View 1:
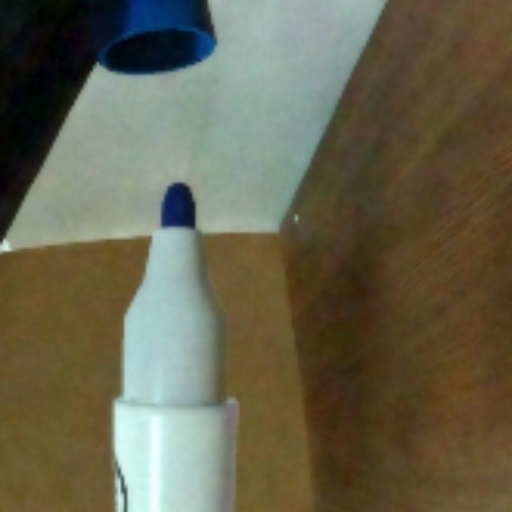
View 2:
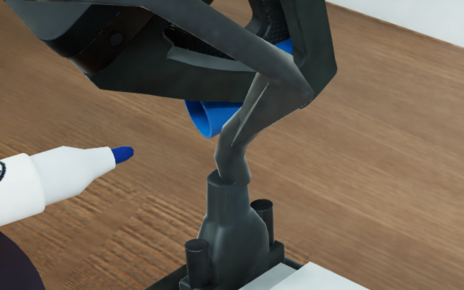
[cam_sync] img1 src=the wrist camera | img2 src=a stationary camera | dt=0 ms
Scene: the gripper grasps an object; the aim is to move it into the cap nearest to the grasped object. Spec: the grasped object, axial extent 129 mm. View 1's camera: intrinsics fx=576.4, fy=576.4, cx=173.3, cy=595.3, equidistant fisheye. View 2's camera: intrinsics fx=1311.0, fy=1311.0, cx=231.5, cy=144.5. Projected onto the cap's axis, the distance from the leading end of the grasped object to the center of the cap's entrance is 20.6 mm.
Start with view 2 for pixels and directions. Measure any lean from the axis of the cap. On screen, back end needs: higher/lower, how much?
Lower, 7.5°
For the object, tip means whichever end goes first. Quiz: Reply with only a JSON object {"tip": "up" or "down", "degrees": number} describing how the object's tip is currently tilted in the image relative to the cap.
{"tip": "down", "degrees": 7.5}
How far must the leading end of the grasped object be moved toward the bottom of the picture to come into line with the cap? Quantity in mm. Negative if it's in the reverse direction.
-1.8
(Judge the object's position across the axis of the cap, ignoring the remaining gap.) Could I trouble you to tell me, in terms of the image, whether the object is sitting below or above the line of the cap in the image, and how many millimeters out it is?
Below, 1.8 mm
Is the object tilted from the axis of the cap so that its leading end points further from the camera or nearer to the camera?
Further
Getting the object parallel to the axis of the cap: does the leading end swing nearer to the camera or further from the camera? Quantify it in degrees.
5.5 deg nearer
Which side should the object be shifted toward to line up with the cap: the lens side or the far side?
the far side
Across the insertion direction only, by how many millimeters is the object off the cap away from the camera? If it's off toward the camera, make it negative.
-3.2 mm
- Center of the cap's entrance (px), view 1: (157, 52)
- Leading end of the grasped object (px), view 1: (178, 181)
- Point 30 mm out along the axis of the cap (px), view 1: (192, 256)
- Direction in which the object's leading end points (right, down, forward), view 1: [0.01, -0.89, -0.45]
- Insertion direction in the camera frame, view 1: [-0.15, -0.88, -0.45]
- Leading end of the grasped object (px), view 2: (133, 150)
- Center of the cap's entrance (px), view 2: (197, 112)
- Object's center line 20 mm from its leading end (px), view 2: (61, 173)
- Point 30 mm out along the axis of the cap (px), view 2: (95, 160)
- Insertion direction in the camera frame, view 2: [0.86, -0.42, 0.30]
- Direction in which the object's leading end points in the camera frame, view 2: [0.87, -0.29, 0.39]
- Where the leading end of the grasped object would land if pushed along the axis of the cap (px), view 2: (203, 117)
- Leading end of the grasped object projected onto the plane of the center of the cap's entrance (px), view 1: (153, 40)
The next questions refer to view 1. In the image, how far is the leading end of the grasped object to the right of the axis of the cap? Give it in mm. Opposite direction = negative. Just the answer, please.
-0.2
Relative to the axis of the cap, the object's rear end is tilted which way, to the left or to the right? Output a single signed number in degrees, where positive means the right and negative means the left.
-9.2
